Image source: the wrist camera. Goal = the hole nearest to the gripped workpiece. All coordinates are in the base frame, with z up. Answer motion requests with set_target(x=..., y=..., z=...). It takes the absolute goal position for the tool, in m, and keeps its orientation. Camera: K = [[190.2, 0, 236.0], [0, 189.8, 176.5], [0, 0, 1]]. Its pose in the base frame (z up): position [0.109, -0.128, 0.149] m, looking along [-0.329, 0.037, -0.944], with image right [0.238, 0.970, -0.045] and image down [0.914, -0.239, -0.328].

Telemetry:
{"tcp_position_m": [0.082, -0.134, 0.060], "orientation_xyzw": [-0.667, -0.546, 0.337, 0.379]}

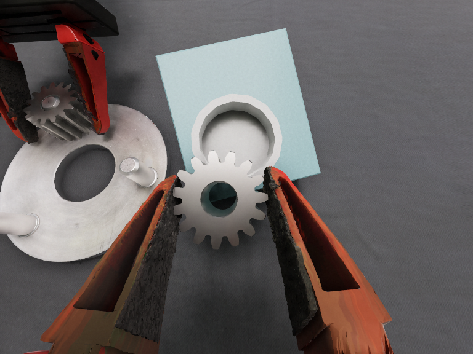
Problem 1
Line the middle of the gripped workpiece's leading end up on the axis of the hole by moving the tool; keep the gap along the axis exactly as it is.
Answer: set_target(x=0.054, y=-0.118, z=0.070)
